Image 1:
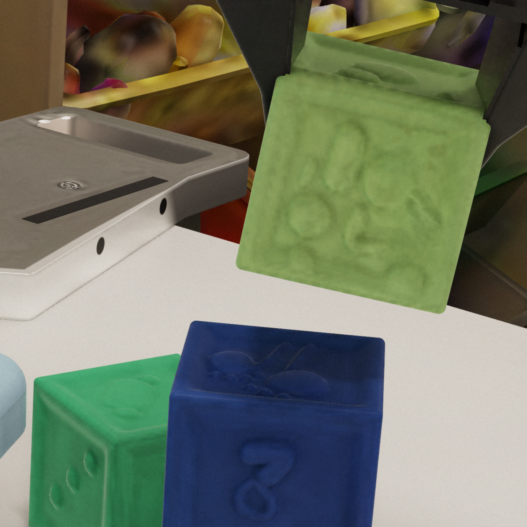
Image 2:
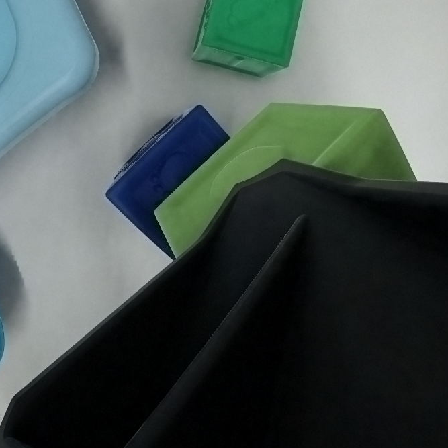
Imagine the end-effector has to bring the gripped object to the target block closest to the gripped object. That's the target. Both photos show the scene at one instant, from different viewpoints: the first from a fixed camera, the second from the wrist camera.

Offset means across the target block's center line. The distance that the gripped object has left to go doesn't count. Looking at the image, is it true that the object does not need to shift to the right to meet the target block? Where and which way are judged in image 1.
Yes
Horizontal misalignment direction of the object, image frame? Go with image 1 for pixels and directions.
right
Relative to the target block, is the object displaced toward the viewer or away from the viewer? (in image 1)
Away from the viewer
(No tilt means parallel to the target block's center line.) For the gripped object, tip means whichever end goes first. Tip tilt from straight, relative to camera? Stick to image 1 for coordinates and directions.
2.2° toward the camera.
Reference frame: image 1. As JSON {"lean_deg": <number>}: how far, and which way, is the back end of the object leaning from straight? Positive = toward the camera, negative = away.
{"lean_deg": -2.2}
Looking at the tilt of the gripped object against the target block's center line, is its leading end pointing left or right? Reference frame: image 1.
left
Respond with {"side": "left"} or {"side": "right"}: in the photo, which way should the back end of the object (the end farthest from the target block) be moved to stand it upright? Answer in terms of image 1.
{"side": "left"}
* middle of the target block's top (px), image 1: (282, 363)
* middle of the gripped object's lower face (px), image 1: (343, 263)
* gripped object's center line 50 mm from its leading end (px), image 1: (386, 81)
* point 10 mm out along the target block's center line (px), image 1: (284, 327)
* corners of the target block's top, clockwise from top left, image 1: (190, 318), (385, 335), (383, 413), (168, 393)
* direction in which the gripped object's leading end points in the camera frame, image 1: [-0.21, 0.93, 0.29]
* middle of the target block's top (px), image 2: (196, 196)
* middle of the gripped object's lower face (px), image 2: (260, 207)
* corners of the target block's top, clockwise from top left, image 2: (103, 195), (200, 101), (282, 195), (195, 281)
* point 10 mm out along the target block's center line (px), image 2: (199, 201)
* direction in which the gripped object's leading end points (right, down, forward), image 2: [-0.48, -0.18, 0.86]
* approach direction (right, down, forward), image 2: [-0.37, -0.11, 0.92]
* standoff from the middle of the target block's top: 24.1 mm
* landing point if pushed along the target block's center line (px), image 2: (242, 194)
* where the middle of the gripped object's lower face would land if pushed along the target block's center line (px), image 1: (335, 348)
